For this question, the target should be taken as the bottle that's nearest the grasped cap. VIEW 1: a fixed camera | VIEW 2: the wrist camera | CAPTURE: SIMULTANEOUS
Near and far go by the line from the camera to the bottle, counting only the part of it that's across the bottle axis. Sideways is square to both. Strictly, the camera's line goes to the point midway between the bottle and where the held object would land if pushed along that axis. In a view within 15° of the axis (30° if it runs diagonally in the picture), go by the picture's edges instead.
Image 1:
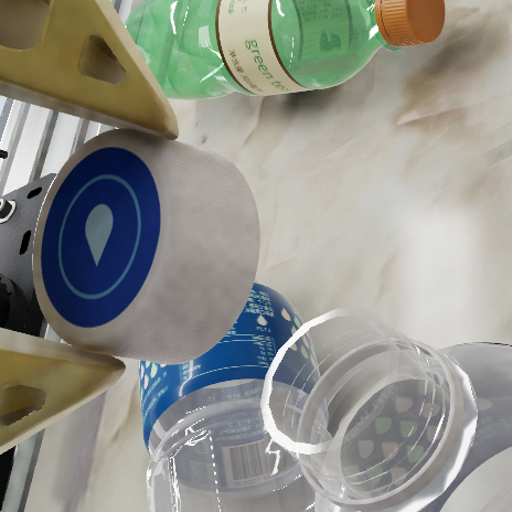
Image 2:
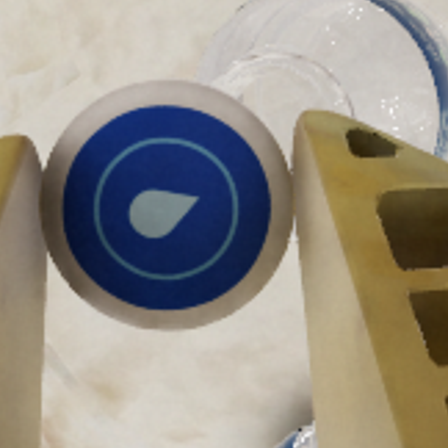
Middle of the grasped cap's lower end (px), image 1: x=180, y=255
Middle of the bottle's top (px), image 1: x=327, y=378
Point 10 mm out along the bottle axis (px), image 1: x=293, y=347
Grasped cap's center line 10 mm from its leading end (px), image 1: x=127, y=243
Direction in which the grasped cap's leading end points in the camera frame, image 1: [0.68, 0.21, 0.71]
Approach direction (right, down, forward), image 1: [0.58, 0.56, 0.59]
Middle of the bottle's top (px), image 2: x=253, y=142
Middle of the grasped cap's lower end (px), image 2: x=170, y=193
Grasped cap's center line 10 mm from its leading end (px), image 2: x=167, y=203
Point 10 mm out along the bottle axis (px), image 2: x=234, y=151
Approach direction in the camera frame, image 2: [0.40, -0.09, 0.91]
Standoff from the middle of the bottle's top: 37 mm
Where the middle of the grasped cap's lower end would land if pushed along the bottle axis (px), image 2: x=254, y=152
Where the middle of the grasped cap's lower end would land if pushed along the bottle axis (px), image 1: x=319, y=376

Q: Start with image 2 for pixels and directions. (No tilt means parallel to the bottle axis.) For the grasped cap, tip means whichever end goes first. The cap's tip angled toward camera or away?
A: away

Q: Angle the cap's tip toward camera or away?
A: toward

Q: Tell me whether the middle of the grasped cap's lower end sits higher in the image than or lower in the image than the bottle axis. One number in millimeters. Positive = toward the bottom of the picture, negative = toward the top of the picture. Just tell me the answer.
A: 2

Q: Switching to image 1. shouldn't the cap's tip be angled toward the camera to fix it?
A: yes
